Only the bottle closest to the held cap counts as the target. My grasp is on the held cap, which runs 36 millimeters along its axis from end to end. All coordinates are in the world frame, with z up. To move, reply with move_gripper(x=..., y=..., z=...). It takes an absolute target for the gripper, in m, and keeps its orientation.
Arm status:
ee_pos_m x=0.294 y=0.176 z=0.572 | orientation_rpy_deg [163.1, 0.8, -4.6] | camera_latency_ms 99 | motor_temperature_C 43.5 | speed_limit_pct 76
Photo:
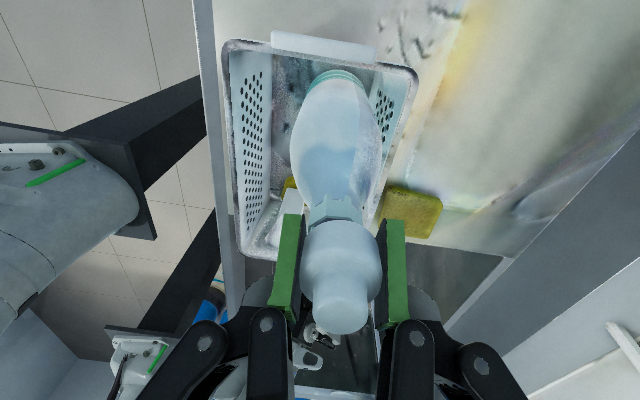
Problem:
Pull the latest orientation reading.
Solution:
[163.1, 0.8, -4.6]
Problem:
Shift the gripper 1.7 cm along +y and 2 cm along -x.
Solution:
move_gripper(x=0.274, y=0.193, z=0.572)
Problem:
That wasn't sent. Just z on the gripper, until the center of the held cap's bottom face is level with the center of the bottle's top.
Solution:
move_gripper(x=0.294, y=0.176, z=0.562)
